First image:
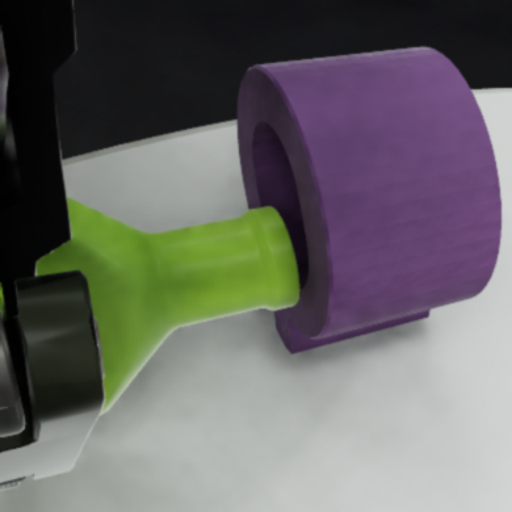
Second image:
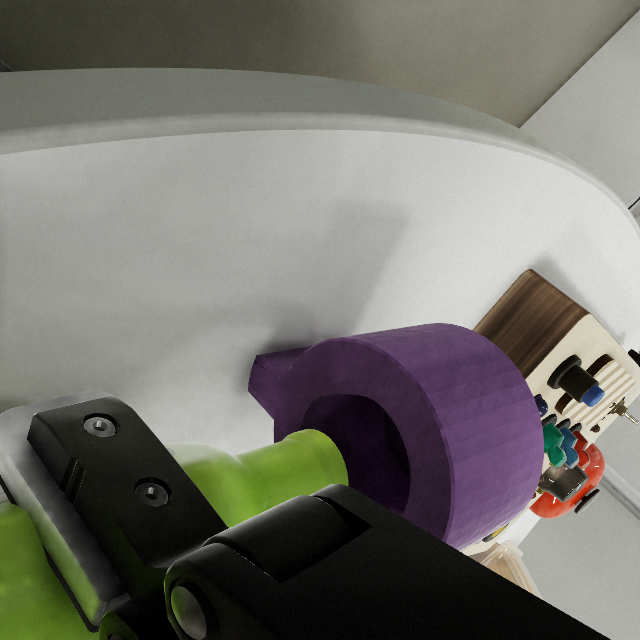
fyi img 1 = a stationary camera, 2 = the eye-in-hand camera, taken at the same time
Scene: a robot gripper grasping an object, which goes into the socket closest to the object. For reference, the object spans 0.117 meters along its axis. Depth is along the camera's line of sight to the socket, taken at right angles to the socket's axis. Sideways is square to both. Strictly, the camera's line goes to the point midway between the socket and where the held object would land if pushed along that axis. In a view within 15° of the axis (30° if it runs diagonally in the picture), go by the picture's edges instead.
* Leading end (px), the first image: (283, 255)
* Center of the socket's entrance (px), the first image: (279, 207)
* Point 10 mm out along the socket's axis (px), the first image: (230, 216)
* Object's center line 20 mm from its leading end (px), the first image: (183, 277)
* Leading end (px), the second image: (318, 472)
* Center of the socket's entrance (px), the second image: (350, 460)
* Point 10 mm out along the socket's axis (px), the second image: (318, 471)
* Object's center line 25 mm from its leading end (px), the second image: (232, 500)
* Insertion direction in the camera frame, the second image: [0.73, -0.09, 0.68]
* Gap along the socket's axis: 1.9 mm
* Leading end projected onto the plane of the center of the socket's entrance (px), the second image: (323, 470)
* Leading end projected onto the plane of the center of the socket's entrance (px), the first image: (291, 254)
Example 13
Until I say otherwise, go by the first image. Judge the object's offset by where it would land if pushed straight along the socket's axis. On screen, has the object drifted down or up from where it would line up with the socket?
Down
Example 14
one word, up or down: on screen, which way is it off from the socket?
down
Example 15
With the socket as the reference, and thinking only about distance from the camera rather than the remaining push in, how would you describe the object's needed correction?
Further from the camera
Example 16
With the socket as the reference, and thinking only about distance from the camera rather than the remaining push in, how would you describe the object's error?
Closer to the camera than the target
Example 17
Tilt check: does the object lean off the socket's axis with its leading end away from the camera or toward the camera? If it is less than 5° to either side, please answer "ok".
ok
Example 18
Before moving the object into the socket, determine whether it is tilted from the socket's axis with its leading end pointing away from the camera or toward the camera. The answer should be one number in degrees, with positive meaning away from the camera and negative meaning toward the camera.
-1
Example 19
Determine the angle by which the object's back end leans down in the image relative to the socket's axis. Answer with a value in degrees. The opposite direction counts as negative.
0
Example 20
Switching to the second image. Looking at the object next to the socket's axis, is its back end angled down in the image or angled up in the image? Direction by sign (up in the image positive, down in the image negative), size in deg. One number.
1
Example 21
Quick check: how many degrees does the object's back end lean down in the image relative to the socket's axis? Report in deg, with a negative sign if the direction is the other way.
-1
